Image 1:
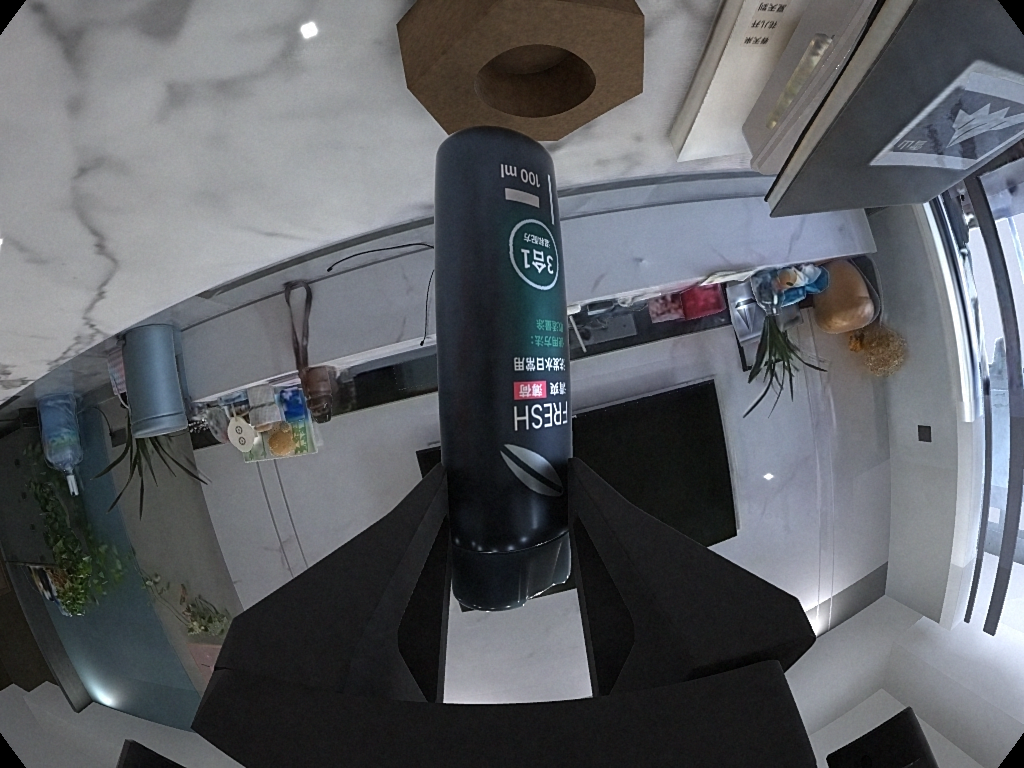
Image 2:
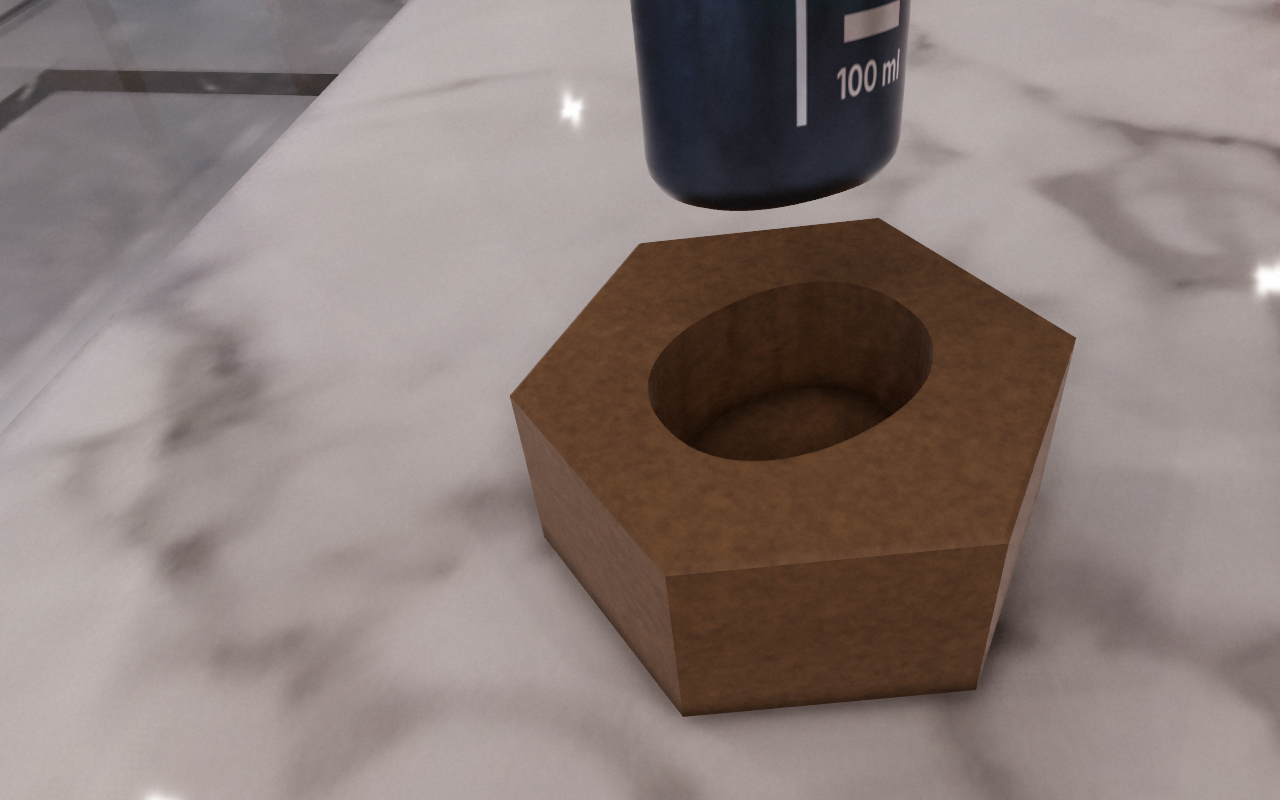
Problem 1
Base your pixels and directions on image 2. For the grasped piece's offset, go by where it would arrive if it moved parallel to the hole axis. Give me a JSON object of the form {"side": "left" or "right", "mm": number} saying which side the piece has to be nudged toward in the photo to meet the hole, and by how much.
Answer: {"side": "right", "mm": 2.5}
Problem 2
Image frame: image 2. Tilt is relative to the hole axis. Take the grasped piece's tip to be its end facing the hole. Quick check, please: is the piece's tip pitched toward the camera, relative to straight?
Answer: Yes
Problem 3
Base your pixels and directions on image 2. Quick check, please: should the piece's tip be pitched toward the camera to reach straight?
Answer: No
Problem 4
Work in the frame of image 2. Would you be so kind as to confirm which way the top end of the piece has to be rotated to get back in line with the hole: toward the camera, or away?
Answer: Toward
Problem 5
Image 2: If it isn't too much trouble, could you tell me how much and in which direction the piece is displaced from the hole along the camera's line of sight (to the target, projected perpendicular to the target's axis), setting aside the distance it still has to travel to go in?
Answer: 18.4 mm away from the camera
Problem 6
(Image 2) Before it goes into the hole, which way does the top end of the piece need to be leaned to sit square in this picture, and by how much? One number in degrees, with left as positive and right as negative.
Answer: 2°
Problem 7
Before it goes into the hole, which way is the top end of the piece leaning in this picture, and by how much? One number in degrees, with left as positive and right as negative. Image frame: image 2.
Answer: -2°
